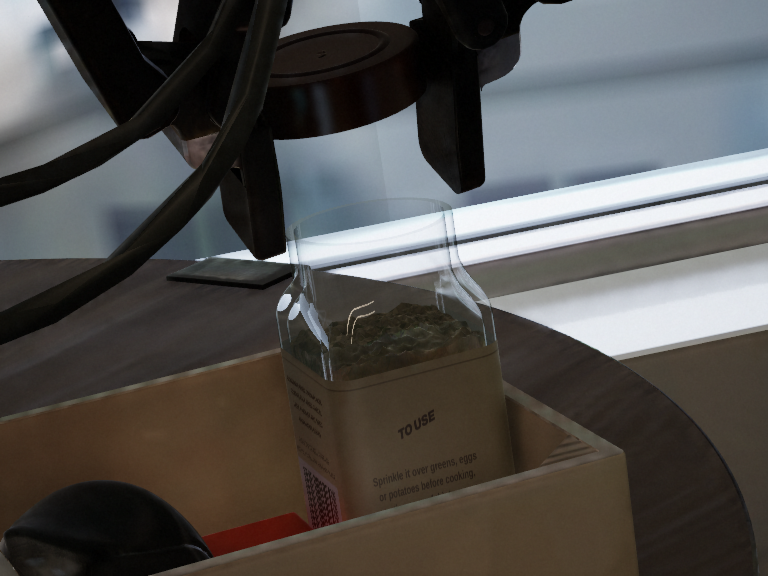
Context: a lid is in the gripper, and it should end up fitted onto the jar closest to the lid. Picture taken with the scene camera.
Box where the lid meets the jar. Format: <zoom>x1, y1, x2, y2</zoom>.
<zoom>140, 0, 530, 390</zoom>
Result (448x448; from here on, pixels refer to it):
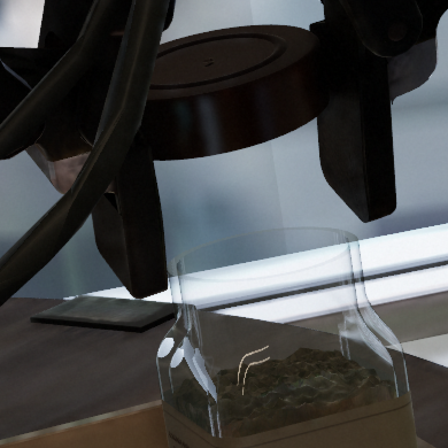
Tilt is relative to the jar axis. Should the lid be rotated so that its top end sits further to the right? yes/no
yes
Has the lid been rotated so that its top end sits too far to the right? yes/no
no
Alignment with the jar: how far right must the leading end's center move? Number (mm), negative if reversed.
4
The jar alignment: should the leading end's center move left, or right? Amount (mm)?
right, 4 mm
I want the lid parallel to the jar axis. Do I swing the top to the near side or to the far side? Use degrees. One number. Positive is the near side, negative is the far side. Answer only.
-5.4
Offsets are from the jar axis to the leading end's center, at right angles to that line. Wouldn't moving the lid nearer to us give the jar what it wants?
Yes
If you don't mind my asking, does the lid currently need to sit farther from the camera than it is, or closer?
closer
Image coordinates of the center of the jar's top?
(262,253)
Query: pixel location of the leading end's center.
(220,120)
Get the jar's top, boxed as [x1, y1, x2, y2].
[167, 227, 359, 282]
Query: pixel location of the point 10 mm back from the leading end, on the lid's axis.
(209,72)
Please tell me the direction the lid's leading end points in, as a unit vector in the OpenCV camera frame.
[0.20, 0.91, 0.36]
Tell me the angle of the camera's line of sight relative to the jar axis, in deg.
75.5°
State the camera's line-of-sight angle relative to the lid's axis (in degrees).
72.9°
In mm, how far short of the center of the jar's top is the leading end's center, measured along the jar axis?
27 mm
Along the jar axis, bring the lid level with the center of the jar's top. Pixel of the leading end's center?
(240,252)
